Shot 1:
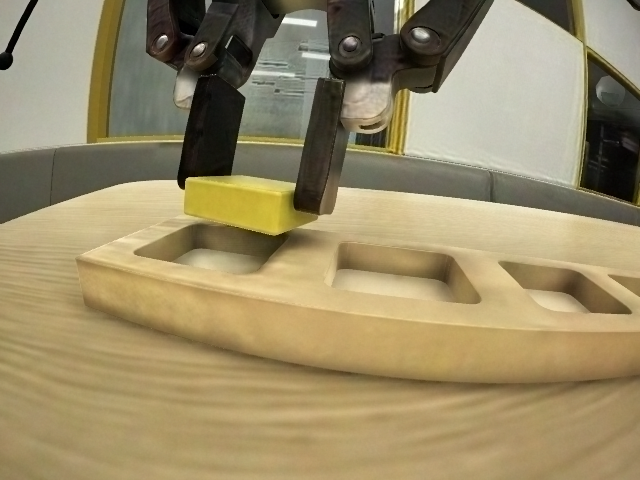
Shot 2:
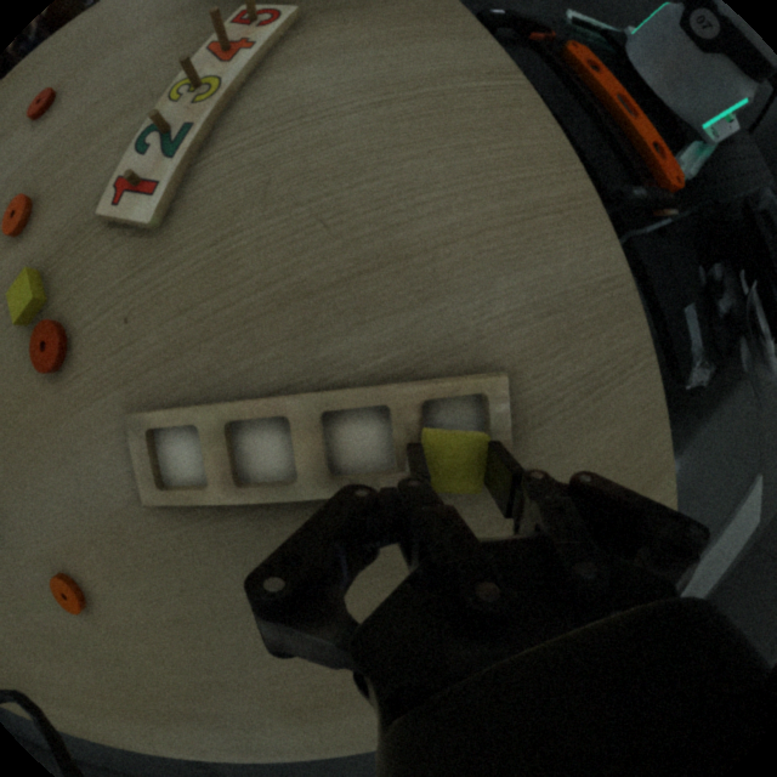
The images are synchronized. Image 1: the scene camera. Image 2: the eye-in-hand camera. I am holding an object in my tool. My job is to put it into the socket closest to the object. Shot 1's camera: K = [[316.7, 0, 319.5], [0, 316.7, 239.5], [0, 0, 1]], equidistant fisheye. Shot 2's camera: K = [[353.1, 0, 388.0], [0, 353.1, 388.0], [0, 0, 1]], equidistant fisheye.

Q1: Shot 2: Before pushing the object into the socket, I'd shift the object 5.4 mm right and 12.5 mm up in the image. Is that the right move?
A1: Not yet. Swing the object's tail end 3° right and 3° up in the image, pivoting on its leading end. Roll it 11° counterclockwise, as seen from its tail end. Then make that move, and guide it straight in.

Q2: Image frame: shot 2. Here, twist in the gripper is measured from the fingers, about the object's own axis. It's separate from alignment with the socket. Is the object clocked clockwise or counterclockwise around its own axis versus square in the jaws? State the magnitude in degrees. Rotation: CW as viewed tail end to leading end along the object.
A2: Clockwise, 6°
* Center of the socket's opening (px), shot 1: (216, 242)
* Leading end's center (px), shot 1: (253, 217)
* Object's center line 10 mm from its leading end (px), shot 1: (256, 184)
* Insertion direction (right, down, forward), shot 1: [-0.08, 0.96, 0.28]
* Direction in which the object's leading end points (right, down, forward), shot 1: [-0.14, 0.96, 0.25]
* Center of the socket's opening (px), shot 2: (458, 431)
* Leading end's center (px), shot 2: (450, 458)
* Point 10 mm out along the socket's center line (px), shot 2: (464, 434)
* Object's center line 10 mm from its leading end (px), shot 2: (454, 464)
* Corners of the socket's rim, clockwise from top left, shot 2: (420, 400), (488, 392), (492, 459), (427, 470)
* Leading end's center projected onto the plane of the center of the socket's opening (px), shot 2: (447, 455)
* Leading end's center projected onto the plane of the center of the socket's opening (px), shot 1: (252, 234)
